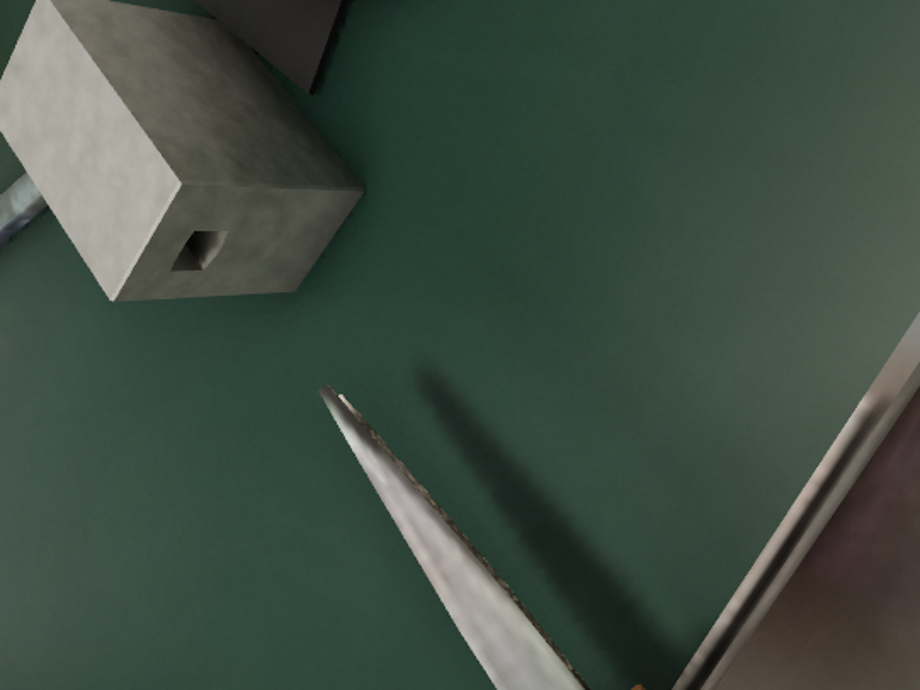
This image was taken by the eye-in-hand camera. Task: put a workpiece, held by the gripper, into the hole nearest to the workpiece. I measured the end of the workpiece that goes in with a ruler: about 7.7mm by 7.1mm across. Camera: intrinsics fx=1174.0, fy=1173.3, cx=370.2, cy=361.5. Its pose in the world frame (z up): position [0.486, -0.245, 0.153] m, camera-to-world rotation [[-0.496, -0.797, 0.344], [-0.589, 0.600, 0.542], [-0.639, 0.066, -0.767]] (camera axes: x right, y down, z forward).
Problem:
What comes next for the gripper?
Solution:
Turn the workpiece 28° counterclockwise, as seen from its rear end. Shift the workpiece 3.7 mm left and 2.1 mm closer to the camera. Then slide it straight in.
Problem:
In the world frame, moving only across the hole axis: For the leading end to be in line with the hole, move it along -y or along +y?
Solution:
+y
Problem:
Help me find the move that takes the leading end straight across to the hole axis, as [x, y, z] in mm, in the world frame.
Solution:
[-0.2, 1.7, 3.9]
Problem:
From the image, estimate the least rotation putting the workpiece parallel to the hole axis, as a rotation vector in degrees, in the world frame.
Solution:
[0, -1, 0]
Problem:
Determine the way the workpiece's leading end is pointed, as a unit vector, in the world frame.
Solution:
[0.99, 0.10, -0.01]
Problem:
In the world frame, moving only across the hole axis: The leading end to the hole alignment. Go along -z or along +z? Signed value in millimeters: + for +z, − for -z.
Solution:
3.9
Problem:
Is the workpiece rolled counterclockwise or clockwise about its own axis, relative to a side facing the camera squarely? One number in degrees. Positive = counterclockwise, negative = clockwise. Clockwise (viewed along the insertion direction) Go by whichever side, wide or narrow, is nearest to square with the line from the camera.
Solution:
9
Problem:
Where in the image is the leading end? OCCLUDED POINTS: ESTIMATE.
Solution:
(331, 393)
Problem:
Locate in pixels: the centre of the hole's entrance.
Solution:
(200, 251)
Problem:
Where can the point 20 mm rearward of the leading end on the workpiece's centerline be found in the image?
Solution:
(407, 499)
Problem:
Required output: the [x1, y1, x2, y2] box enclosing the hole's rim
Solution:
[172, 231, 226, 271]
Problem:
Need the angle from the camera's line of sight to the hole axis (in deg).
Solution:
58
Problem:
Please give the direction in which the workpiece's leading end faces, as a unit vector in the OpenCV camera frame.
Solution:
[-0.55, -0.73, 0.41]
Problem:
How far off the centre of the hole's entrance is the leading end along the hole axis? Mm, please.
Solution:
31.5 mm
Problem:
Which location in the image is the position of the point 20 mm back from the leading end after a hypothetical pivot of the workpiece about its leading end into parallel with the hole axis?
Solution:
(407, 499)
